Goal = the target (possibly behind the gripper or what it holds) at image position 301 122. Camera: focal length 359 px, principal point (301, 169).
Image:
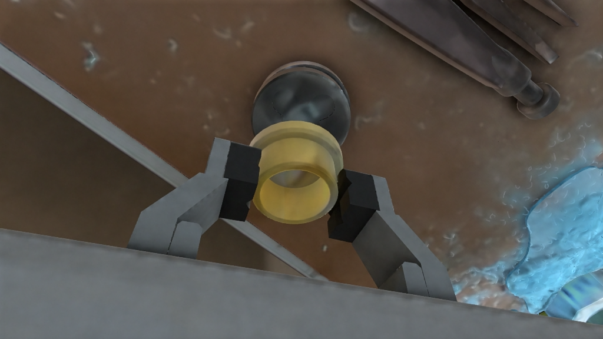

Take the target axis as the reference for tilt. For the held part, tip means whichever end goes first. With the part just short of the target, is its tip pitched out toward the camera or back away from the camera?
Out toward the camera
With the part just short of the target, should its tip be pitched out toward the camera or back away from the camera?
Back away from the camera
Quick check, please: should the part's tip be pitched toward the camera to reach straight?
No
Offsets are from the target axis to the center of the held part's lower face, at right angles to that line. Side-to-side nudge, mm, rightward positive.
4.5 mm
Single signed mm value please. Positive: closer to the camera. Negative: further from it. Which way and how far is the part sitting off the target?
5.9
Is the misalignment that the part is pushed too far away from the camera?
No
